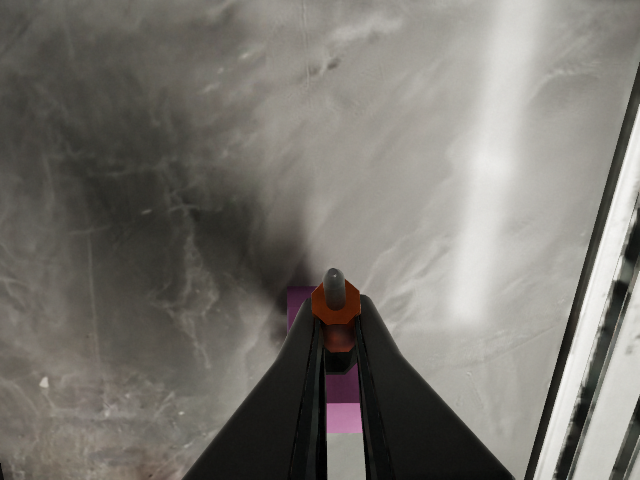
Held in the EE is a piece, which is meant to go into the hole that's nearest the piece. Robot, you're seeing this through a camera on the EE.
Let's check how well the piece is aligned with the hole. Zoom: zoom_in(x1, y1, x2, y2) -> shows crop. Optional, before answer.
zoom_in(210, 220, 420, 430)
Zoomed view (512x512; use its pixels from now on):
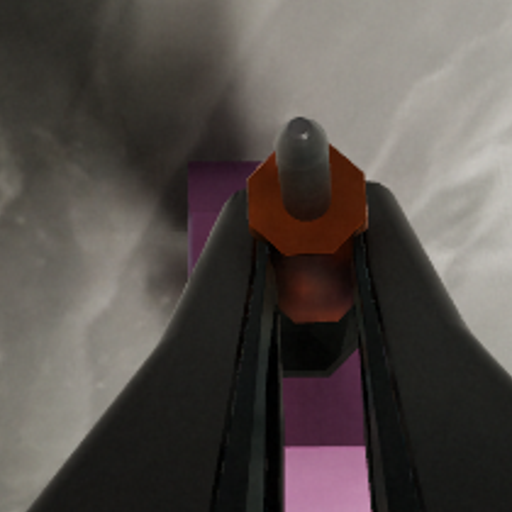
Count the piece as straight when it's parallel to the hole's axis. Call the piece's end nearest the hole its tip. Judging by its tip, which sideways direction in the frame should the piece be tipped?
Left
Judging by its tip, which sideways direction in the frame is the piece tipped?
Right
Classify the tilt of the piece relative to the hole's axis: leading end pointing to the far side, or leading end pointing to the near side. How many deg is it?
far side, 8°
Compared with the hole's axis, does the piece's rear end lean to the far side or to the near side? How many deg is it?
near side, 8°
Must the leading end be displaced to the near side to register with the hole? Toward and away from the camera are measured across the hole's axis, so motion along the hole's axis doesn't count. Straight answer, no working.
no
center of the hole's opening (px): (301, 318)
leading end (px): (314, 272)
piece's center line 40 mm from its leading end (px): (301, 150)
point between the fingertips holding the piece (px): (311, 243)
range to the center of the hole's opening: 20.6 cm
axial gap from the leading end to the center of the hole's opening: 20 mm
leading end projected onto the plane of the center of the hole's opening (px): (302, 336)
